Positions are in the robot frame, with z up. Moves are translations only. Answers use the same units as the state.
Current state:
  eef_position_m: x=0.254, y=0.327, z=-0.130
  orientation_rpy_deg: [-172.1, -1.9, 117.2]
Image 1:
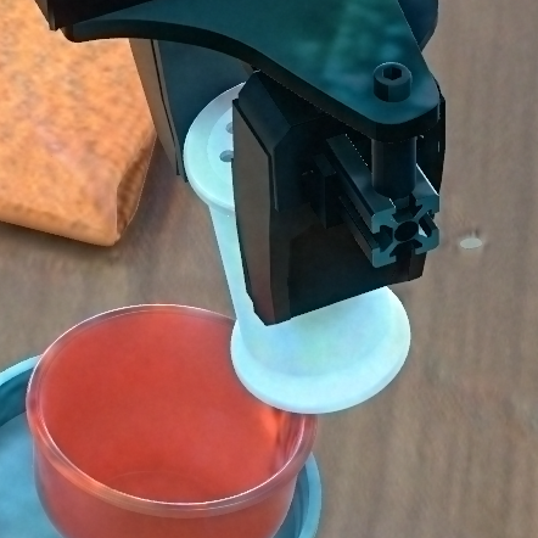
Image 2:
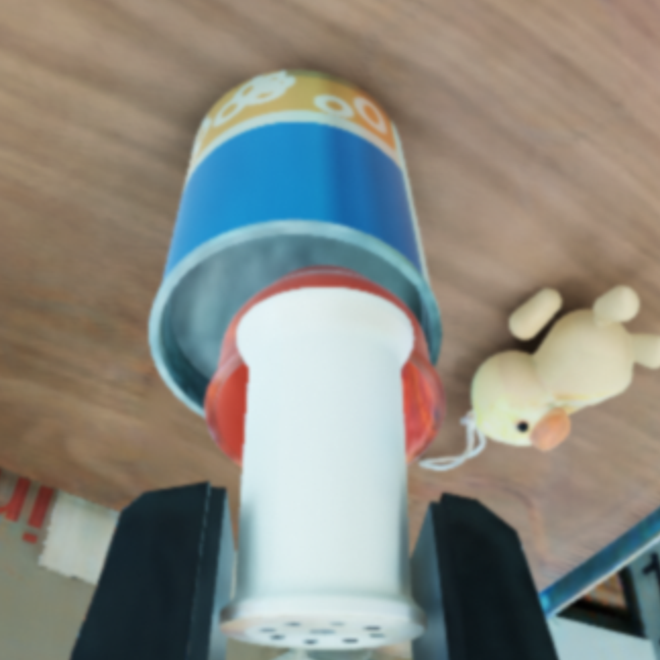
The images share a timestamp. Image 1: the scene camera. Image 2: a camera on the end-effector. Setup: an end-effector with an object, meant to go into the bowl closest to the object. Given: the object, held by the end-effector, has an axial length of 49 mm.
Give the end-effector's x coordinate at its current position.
0.254
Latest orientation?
[-172.1, -1.9, 117.2]
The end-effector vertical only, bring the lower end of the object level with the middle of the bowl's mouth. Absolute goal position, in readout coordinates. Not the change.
x=0.254, y=0.327, z=-0.135
